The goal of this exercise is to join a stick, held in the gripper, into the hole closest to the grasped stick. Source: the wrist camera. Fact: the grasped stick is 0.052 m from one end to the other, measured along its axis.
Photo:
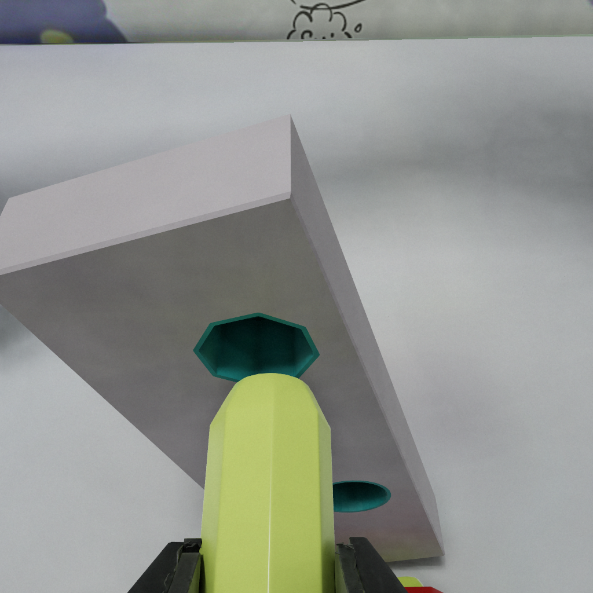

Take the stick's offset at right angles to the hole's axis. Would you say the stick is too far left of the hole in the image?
No
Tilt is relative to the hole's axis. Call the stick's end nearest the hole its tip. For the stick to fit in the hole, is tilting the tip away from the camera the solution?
Yes
